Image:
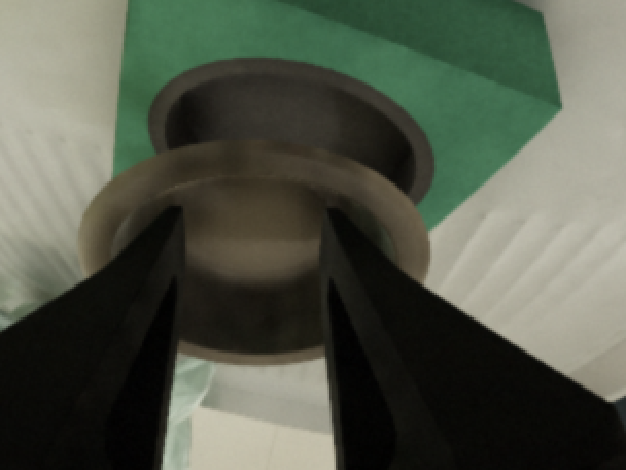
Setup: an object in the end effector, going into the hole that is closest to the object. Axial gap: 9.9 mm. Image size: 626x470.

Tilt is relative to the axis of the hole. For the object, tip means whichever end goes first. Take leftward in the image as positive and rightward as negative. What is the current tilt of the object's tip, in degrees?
9.3°
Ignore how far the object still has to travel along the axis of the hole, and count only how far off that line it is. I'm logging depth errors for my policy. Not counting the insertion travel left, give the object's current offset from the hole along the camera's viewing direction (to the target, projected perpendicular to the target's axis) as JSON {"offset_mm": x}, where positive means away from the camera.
{"offset_mm": 10}
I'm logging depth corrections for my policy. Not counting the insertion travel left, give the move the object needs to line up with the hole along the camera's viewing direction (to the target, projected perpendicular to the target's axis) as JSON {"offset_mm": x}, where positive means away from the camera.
{"offset_mm": -10}
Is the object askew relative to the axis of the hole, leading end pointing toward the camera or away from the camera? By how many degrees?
Away, 17.6 degrees
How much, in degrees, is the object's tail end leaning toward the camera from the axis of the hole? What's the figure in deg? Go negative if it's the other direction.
17.6
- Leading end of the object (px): (255, 219)
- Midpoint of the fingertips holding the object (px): (253, 229)
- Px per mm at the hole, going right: 4.7
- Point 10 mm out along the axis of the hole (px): (277, 203)
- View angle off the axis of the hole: 56.2 degrees
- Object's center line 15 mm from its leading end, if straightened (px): (238, 281)
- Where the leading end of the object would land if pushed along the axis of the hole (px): (265, 182)
